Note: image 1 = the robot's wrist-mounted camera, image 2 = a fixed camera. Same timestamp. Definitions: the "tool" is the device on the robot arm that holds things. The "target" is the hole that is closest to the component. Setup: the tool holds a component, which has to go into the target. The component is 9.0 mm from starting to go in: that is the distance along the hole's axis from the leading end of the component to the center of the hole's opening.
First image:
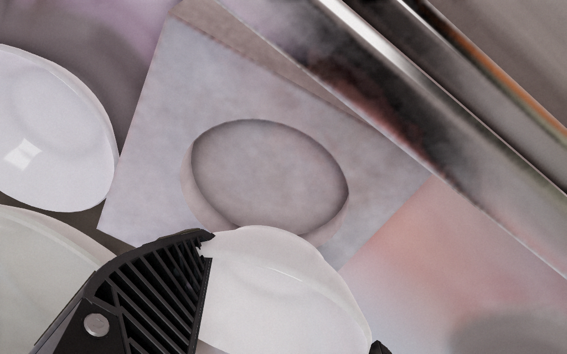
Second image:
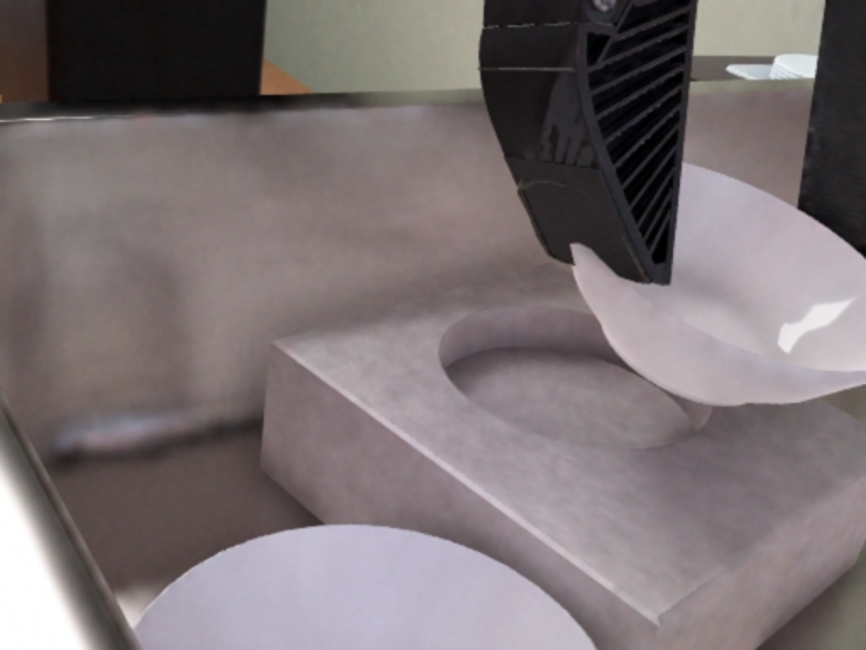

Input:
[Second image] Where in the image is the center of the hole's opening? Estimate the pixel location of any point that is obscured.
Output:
[574, 369]
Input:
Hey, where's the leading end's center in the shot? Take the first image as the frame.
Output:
[275, 257]
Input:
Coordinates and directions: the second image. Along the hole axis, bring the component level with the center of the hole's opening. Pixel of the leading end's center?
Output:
[671, 383]
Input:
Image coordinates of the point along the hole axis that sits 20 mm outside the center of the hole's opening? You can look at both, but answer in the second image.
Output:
[595, 282]
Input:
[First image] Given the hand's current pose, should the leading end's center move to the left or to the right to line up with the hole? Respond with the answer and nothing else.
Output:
left
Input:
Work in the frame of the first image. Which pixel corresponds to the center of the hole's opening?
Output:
[262, 195]
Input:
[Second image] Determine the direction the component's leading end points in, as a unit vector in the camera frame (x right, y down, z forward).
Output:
[-0.29, 0.77, 0.57]
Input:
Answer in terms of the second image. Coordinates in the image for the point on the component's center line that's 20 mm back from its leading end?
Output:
[726, 267]
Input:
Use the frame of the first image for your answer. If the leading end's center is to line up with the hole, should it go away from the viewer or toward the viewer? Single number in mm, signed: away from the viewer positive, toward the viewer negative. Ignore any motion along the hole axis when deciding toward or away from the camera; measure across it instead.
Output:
-18
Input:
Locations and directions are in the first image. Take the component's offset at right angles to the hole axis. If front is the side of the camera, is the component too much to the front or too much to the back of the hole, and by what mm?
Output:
Too much to the back, 18 mm.
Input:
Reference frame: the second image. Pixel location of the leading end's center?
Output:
[682, 346]
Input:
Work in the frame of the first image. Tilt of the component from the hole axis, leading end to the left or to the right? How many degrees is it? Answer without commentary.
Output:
right, 3°
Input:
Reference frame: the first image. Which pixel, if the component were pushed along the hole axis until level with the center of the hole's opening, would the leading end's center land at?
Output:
[280, 239]
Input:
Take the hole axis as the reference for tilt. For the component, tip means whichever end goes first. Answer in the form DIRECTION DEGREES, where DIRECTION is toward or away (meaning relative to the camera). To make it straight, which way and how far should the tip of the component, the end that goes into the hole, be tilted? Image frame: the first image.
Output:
away 12
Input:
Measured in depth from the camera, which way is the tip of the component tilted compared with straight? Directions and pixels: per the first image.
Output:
Toward the camera
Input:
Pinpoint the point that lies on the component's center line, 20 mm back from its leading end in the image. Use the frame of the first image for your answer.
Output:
[257, 311]
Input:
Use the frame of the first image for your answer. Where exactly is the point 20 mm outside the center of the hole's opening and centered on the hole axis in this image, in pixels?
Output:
[248, 236]
